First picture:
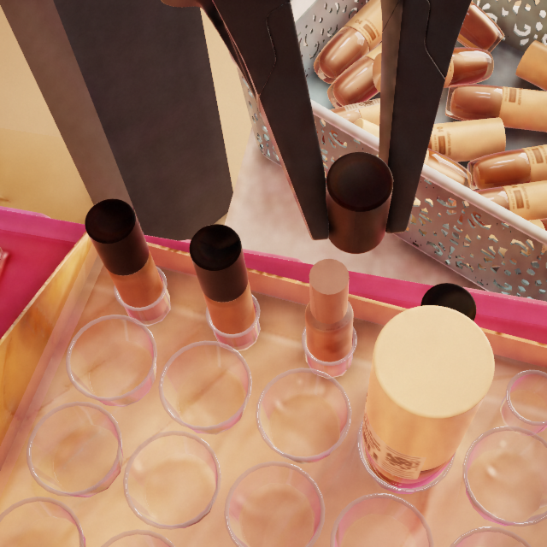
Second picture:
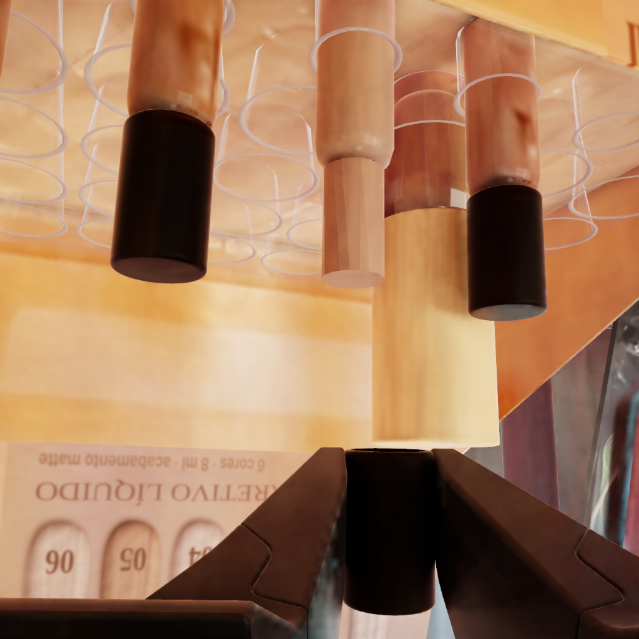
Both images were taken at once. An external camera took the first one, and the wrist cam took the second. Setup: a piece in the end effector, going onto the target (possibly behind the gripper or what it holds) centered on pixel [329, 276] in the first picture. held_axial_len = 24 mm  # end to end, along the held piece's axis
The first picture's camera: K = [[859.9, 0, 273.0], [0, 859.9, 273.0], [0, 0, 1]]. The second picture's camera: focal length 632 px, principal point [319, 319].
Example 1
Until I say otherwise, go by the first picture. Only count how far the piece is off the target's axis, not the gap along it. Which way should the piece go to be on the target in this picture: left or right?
left
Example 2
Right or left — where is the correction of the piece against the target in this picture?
Left
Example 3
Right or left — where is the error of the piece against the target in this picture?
Right
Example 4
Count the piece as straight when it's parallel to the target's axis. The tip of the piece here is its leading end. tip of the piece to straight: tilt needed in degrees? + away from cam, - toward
-5°
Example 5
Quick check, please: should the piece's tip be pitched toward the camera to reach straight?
Yes
